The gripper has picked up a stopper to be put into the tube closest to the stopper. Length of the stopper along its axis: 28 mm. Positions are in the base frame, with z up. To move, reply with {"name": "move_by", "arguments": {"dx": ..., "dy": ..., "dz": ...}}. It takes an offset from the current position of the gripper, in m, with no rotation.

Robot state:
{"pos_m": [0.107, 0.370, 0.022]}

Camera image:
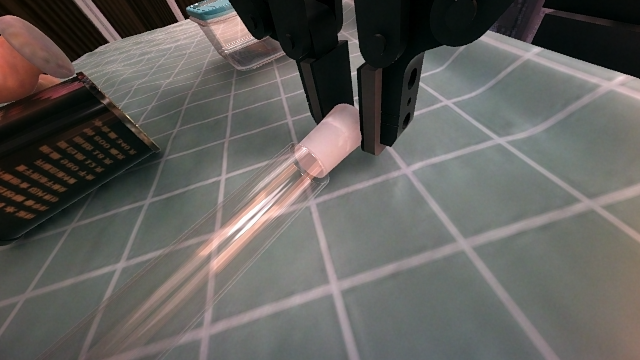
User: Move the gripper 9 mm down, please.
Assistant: {"name": "move_by", "arguments": {"dx": 0.000, "dy": 0.000, "dz": -0.009}}
